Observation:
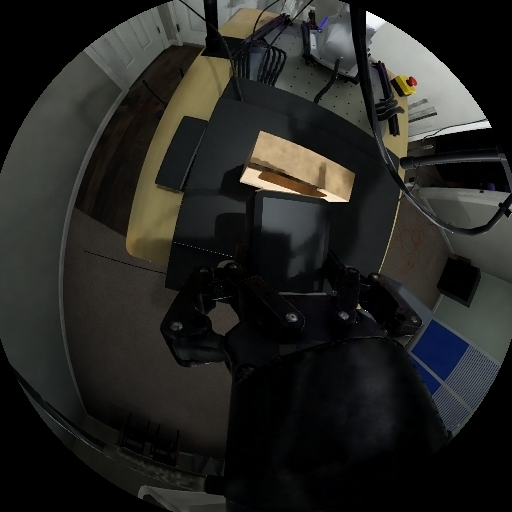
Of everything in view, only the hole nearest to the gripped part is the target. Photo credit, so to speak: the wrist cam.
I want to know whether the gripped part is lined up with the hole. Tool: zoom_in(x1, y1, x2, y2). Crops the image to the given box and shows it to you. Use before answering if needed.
zoom_in(190, 100, 450, 360)
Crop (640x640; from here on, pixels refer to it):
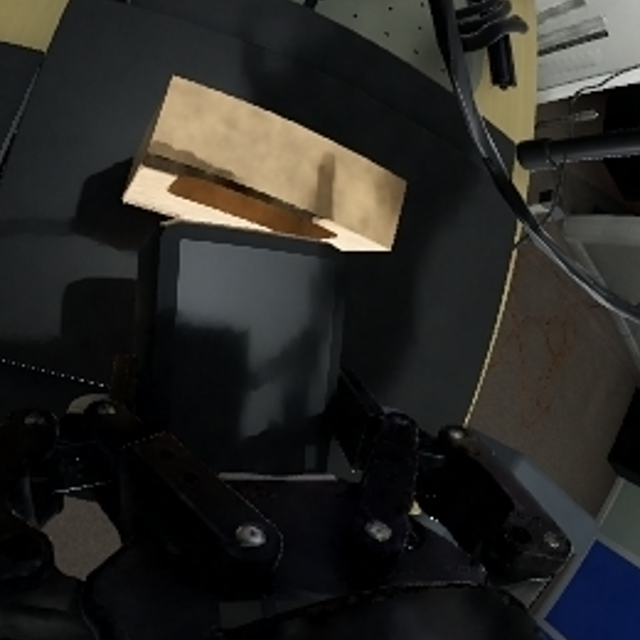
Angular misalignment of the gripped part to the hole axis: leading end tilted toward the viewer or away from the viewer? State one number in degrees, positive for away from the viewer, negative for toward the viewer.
2.4
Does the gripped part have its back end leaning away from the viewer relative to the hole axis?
no
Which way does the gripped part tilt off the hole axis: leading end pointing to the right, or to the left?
left
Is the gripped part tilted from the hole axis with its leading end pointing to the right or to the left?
left
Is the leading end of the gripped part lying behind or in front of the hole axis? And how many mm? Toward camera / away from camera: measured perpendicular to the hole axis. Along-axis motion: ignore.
Unclear from this view: somewhere between 42 mm in front and 20 mm in front. I'd look again from closer, or from another side.
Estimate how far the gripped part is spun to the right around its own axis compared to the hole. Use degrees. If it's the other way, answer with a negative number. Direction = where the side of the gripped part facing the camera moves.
0.2
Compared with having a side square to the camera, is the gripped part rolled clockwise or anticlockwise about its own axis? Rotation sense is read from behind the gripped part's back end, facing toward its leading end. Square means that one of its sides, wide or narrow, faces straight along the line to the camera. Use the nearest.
clockwise
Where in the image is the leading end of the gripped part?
(241, 235)
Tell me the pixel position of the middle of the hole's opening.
(250, 210)
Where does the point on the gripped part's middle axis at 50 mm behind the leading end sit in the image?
(232, 368)
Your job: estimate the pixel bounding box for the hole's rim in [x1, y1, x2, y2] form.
[162, 172, 346, 240]
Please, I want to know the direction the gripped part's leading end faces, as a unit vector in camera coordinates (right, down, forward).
[0.06, -0.99, -0.14]
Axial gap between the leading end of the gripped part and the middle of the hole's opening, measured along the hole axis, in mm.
17 mm
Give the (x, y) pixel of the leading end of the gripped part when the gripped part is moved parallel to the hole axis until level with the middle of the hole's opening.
(253, 193)
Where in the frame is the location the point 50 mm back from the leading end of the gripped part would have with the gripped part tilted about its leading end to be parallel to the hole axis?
(202, 362)
